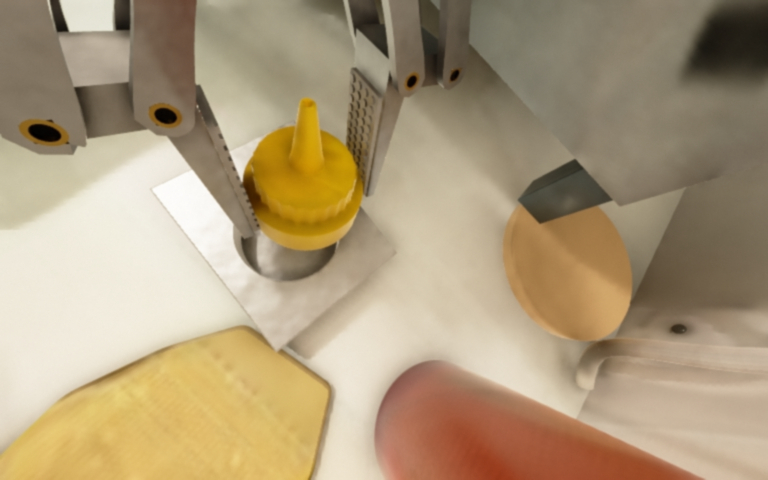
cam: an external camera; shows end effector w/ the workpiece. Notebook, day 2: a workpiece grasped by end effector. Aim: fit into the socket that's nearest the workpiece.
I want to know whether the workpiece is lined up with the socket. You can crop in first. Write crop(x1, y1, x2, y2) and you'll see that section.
crop(140, 50, 420, 330)
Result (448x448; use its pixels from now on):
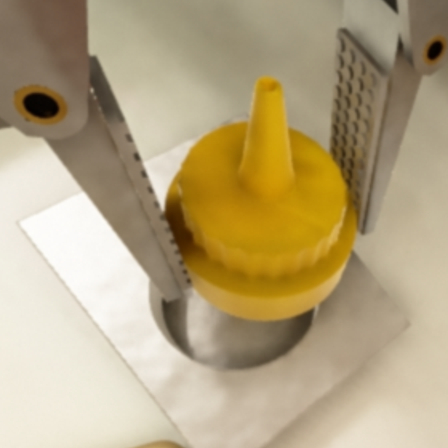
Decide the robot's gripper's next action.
Tilt the workpiece's tail end 2° left and 8° to the near side, pivoting on its leading end. Shift the workpiece 10.6 mm left and 11.9 mm to the near side. Then guide it straight in.
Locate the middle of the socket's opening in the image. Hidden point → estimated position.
(239, 288)
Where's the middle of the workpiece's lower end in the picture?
(266, 245)
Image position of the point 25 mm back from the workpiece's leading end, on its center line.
(267, 202)
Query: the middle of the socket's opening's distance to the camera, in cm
14.7 cm
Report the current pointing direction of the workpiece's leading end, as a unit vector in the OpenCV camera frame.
[-0.28, 0.35, 0.89]
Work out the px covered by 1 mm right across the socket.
3.2
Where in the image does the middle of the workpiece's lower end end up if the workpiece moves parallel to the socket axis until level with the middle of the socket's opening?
(266, 251)
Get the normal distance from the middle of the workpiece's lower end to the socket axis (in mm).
16.0
